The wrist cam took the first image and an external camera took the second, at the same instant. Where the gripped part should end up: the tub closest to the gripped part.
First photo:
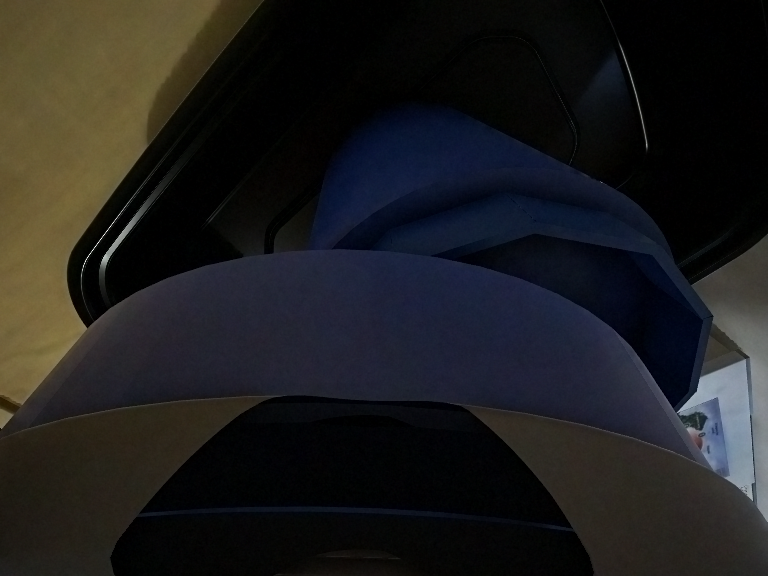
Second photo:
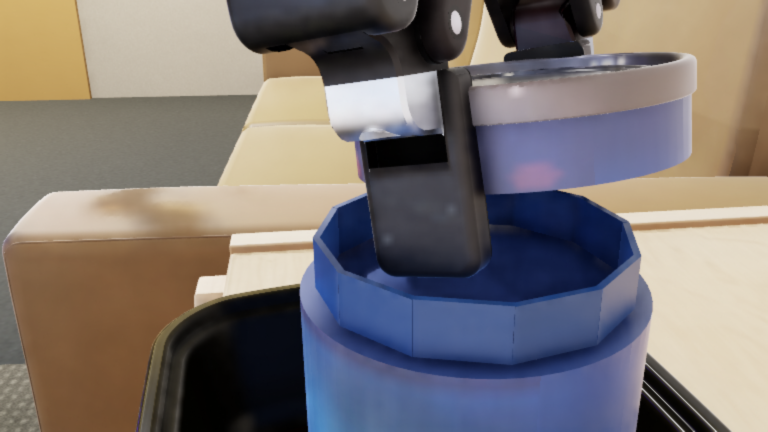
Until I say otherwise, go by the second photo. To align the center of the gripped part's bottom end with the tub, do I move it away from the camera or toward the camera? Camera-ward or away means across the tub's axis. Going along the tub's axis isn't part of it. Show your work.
The second photo: leading end at [517, 158], tub at [474, 228]
The first photo: leading end at [362, 465], tub at [502, 410]
Let g be the gap along the axis, d the offset away from the second photo's camera, and s the offset to the right in the second photo
s ≈ 8.4 mm
In the second photo it looks 16.4 mm out along the axis: 0.92 g + 0.39 d - 0.01 s = 16.4
In the first photo it looks -20.7 mm across the axis (right is positive): -0.99 d + 0.11 s = -20.7
Solving: g = 8.7 mm, d = 21.8 mm
=> toward

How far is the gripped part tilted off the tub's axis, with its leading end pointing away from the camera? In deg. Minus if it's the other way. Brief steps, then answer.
Leading end at [517, 158]
10 mm back along its center line: [515, 114]
If it were straight, that would be at [520, 115]
The difference has a component of 1.4 px away from the camera
At about 1.12 px/mm, that's 1.4 / 1.12 = 1.2 mm
Its rear end leans asin(1.2 / 10) = 7° that way, so its leading end points toward the camera
=> -7

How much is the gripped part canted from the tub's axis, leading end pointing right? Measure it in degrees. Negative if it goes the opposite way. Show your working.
Leading end at [517, 158]
10 mm back along its center line: [515, 114]
If it were straight, that would be at [520, 115]
The difference has a component of 5.3 px left
At about 4.54 px/mm, that's 5.3 / 4.54 = 1.2 mm
Its rear end leans asin(1.2 / 10) = 7° that way, so its leading end points right
=> +7

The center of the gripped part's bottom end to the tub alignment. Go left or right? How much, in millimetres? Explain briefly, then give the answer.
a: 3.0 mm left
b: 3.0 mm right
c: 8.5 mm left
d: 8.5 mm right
Leading end at [517, 158], tub at [474, 228]
Gap along the axis ≈ 8.8 mm
Pushed straight on, it lands at [515, 194]
Its miss has a component of 38.9 px right
Scale that way ≈ 4.6 px/mm
Offset = 38.9 / 4.6 = 8.5 mm
=> c
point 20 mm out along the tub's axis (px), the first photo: [561, 546]
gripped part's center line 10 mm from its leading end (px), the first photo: [358, 551]
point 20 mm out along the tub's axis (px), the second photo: [478, 135]
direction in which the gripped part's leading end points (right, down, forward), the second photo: [0.10, 0.97, 0.24]
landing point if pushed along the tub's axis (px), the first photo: [361, 414]

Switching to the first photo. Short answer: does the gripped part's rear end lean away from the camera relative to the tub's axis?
yes

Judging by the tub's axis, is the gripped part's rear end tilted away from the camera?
yes
